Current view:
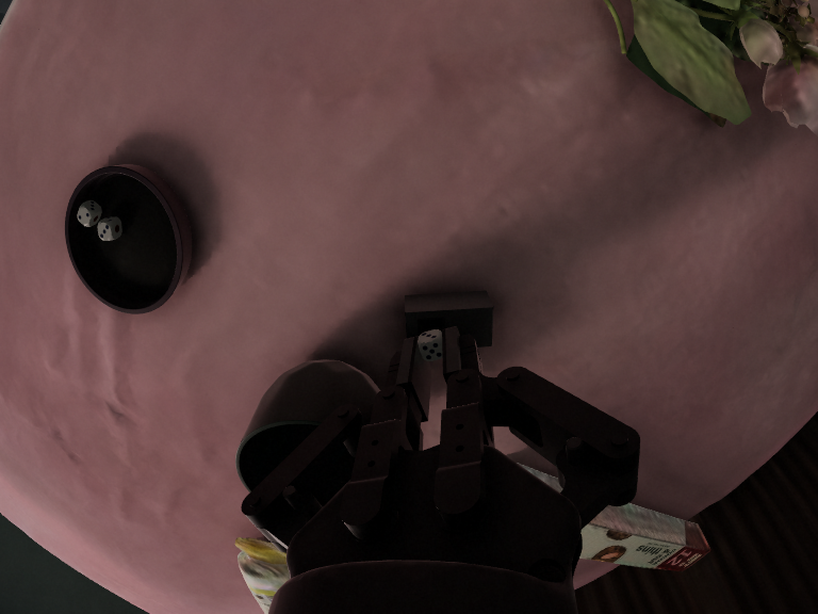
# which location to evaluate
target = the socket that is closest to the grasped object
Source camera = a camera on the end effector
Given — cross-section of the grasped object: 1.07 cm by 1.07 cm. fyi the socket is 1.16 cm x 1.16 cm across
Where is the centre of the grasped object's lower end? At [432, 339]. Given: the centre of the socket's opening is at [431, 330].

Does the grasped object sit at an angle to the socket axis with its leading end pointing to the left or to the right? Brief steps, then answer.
Leading end at [432, 339]
10 mm back along its center line: [432, 350]
If it were straight, that would be at [434, 351]
The difference has a component of 2.4 px to the left
At about 2.23 px/mm, that's 2.4 / 2.23 = 1.1 mm
Its rear end leans asin(1.1 / 10) = 6° that way, so its leading end points to the right
Final answer: Right
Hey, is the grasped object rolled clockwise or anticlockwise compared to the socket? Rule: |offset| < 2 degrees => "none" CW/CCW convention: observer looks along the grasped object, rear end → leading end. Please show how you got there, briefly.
Across its leading end, its midline runs from [422, 342] to [443, 336]
Matched to the socket, that would run from [421, 339] to [444, 339]
So it's rolled about 17° anticlockwise
Final answer: Anticlockwise
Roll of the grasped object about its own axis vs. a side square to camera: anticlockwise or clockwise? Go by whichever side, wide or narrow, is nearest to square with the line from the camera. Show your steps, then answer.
Across its leading end, its midline runs from [422, 342] to [443, 336]
Square to the camera, that would run from [421, 338] to [444, 340]
So it's rolled about 22° anticlockwise
Final answer: Anticlockwise
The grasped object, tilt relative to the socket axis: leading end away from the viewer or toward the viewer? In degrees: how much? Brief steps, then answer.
Leading end at [432, 339]
10 mm back along its center line: [432, 350]
If it were straight, that would be at [434, 351]
The difference has a component of 0.7 px toward the viewer
At about 1.88 px/mm, that's 0.7 / 1.88 = 0.4 mm
Its rear end leans asin(0.4 / 10) = 2° that way, so its leading end points away from the viewer
Final answer: Away, 2 degrees
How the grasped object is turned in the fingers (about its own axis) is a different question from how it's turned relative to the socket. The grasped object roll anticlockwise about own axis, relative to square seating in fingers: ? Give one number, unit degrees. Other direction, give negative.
1
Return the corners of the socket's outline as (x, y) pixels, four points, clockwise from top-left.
[419, 320], [443, 318], [443, 339], [420, 341]
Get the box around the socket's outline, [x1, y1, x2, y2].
[419, 318, 443, 341]
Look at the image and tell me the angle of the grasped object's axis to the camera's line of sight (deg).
29 degrees
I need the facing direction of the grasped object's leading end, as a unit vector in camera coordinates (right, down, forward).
[0.09, -0.42, 0.90]
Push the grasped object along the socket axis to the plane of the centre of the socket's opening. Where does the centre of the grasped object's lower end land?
[431, 330]
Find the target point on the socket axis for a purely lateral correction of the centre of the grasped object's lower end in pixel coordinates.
[433, 339]
